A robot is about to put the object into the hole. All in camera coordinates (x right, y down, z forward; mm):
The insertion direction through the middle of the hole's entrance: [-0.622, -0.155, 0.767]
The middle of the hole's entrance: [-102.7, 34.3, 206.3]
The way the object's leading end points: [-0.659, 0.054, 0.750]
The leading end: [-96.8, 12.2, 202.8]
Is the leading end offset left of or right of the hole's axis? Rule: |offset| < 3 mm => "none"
Right
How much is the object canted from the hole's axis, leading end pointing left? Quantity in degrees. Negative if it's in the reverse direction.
4
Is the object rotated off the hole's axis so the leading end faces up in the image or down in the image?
Down
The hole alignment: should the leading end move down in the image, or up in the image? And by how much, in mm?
Down, 22 mm
